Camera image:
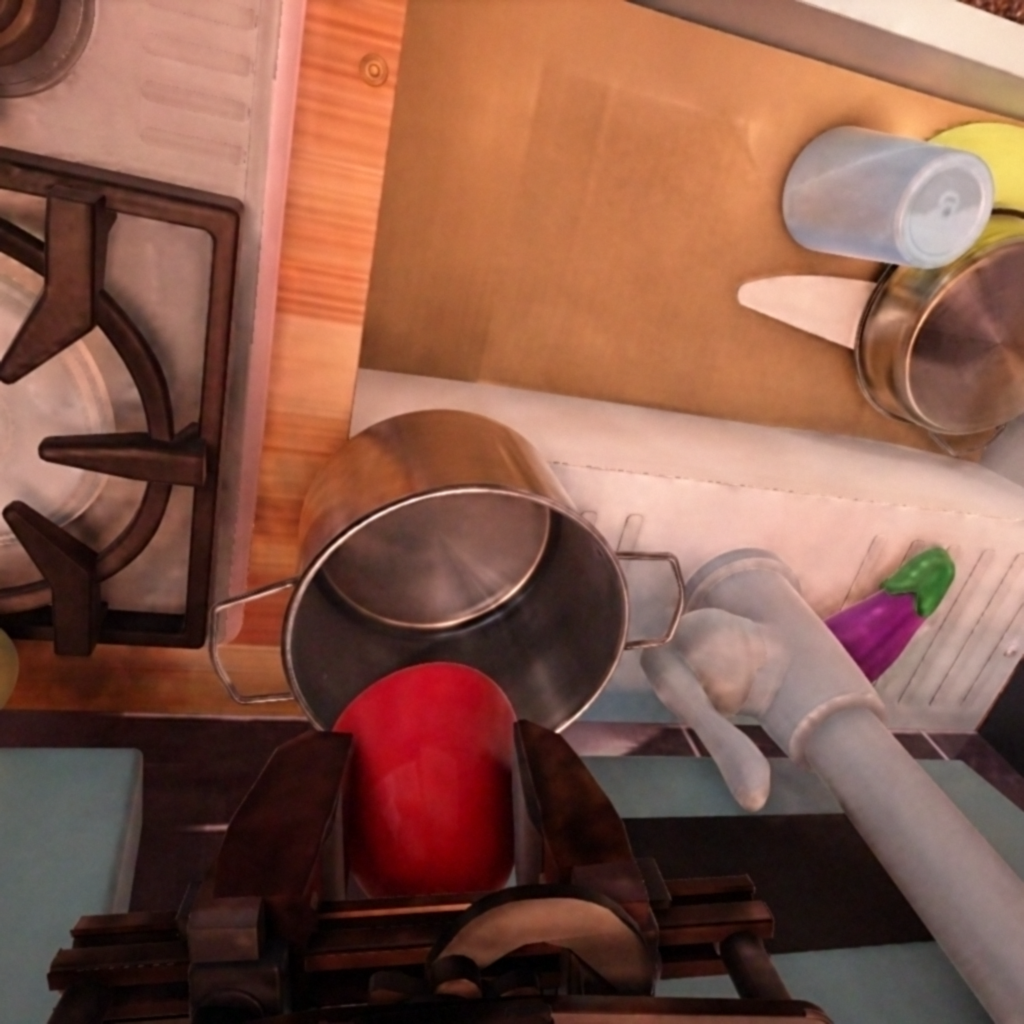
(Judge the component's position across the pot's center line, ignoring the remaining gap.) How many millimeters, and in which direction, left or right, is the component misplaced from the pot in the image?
14 mm, left
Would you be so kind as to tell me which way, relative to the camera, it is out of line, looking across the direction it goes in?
Toward the camera
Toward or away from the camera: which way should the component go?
Away from the camera
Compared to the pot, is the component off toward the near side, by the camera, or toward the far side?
Toward the near side, 7 mm.
